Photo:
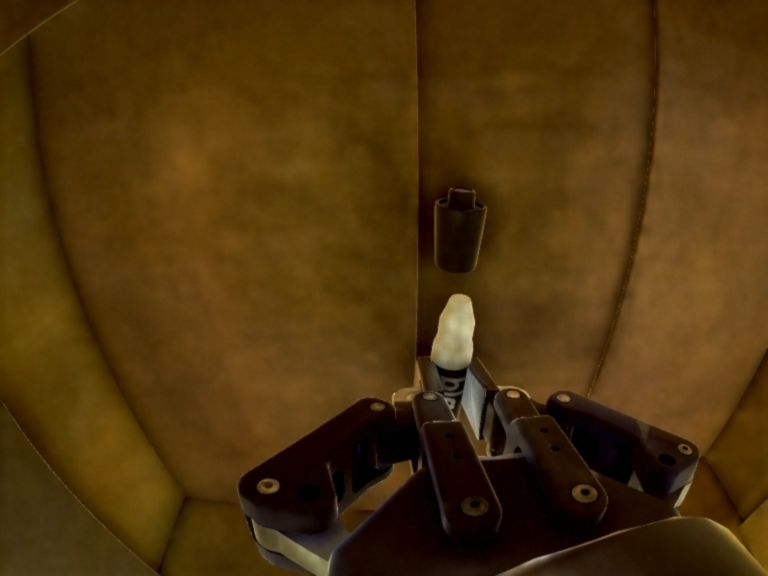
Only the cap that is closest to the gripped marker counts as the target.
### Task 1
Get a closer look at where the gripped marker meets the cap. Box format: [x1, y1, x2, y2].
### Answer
[380, 210, 590, 420]
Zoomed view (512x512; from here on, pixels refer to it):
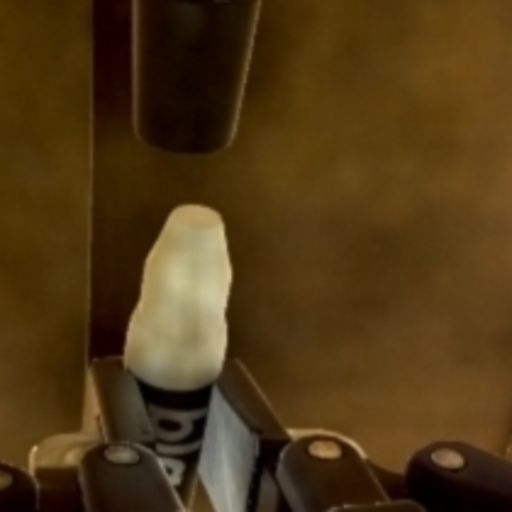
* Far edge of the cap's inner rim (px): (186, 113)
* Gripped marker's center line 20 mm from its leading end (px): (180, 319)
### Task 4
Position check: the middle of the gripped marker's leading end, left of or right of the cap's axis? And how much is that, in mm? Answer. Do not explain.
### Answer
3.6 mm right
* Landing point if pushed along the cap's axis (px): (207, 130)
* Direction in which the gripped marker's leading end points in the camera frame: [0.04, -0.89, -0.46]
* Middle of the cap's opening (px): (183, 131)
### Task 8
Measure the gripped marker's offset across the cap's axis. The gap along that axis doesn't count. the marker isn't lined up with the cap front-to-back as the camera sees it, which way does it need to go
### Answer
forward, toward the camera
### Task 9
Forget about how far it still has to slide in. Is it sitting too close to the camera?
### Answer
No
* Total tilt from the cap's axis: 1°
